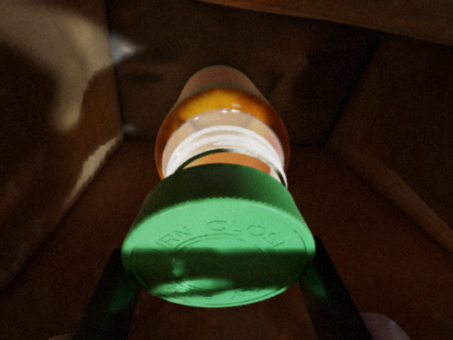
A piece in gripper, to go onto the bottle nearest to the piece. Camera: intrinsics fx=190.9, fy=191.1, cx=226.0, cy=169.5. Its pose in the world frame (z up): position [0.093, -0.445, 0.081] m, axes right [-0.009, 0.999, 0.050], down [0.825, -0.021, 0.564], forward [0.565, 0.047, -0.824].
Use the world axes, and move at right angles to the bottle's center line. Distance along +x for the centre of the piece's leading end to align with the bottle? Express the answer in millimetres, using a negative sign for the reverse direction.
-2.8

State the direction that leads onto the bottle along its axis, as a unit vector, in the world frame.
[0.00, 0.00, -1.00]

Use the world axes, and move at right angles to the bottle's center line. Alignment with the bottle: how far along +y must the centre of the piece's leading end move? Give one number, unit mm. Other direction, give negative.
4.0

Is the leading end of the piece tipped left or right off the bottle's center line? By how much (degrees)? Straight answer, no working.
0.5° right

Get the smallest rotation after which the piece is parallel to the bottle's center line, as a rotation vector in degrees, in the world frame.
[0, 0, 0]

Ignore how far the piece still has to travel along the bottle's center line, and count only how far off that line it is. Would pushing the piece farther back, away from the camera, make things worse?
Yes

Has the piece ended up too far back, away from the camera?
Yes
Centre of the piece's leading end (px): (219, 226)
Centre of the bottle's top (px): (227, 203)
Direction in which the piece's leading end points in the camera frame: [-0.04, -0.57, 0.82]
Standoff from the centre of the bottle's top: 11.9 mm
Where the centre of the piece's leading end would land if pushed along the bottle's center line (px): (219, 207)
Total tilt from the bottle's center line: 0.6°
